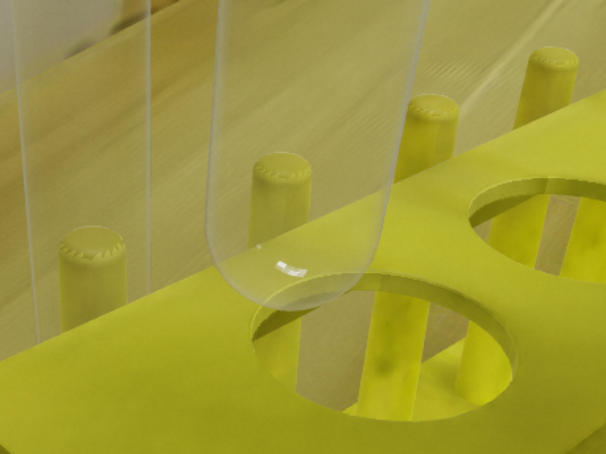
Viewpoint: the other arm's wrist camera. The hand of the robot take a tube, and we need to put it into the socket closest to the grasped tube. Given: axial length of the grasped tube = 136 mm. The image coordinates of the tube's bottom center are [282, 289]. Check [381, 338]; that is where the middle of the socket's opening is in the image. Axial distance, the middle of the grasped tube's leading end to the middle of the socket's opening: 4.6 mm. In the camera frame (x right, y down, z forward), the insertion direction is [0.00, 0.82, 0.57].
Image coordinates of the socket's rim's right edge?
[517, 352]

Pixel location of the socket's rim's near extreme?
[379, 418]

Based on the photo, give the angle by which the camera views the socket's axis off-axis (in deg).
56.7

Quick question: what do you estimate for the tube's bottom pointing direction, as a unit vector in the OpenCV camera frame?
[-0.03, 0.72, 0.70]

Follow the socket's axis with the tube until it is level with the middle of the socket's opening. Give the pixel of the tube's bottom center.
[279, 334]

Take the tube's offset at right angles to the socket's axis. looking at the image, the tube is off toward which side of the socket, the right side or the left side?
the left side

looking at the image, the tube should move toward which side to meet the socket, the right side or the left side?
the right side

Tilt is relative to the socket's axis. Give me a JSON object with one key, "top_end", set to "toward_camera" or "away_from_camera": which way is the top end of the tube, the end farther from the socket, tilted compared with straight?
{"top_end": "toward_camera"}
